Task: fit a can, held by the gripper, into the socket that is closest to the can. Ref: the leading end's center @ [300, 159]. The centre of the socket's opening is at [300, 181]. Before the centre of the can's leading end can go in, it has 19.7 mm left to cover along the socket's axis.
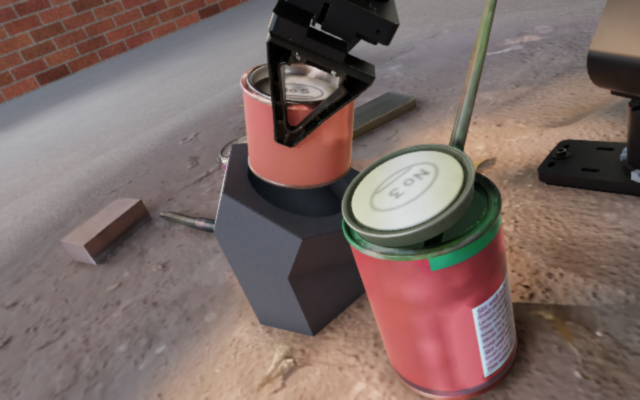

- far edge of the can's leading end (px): [308, 134]
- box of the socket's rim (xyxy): [247, 151, 350, 217]
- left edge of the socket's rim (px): [249, 164]
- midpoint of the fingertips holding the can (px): [291, 116]
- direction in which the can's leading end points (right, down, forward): [-0.03, 0.80, 0.60]
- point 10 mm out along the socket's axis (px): [303, 171]
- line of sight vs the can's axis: 58.0°
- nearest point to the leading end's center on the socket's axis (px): [307, 161]
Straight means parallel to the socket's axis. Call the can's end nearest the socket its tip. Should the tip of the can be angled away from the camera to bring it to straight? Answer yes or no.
no
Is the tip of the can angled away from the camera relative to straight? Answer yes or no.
yes
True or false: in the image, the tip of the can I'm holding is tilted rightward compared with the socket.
True
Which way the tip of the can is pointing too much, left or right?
It points too much to the right.
